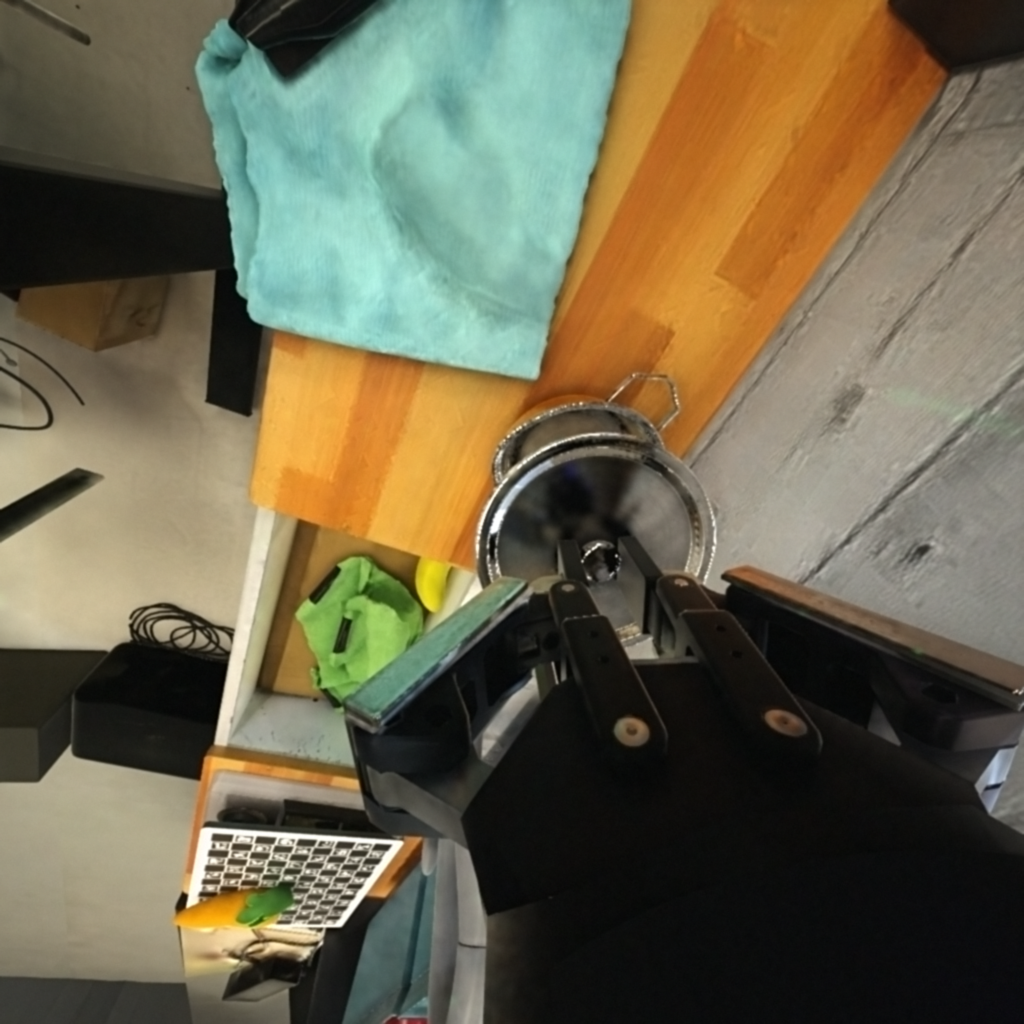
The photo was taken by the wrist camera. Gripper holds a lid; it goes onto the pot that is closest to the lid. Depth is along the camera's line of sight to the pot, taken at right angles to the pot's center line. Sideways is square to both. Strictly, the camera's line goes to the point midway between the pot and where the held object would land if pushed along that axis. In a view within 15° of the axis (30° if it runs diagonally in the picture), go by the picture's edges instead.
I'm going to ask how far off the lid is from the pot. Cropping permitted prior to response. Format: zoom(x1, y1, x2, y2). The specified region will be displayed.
zoom(340, 250, 830, 740)
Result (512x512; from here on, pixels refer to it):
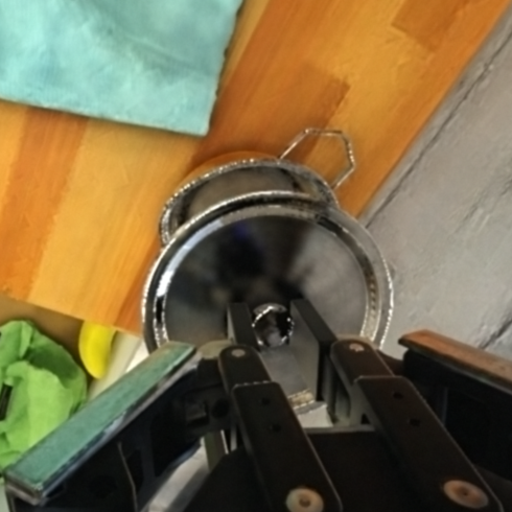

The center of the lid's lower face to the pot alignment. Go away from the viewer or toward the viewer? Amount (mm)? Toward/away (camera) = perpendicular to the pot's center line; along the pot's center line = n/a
10.9 mm away

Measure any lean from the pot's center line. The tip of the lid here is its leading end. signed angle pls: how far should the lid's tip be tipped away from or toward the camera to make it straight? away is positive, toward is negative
-13°

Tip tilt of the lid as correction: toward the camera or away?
As correction, the tip should be tilted 13° toward the camera.

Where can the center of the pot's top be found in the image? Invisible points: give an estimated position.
(250, 244)

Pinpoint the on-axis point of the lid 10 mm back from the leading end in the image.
(269, 324)

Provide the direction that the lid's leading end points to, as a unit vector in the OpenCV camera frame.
[-0.01, -0.32, 0.95]

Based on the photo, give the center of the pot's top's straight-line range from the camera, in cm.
24.6 cm

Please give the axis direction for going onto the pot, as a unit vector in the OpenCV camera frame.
[-0.05, -0.53, 0.84]

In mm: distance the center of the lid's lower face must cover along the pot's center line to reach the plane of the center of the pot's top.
73.0 mm

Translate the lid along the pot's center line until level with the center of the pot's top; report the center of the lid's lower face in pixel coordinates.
(235, 231)
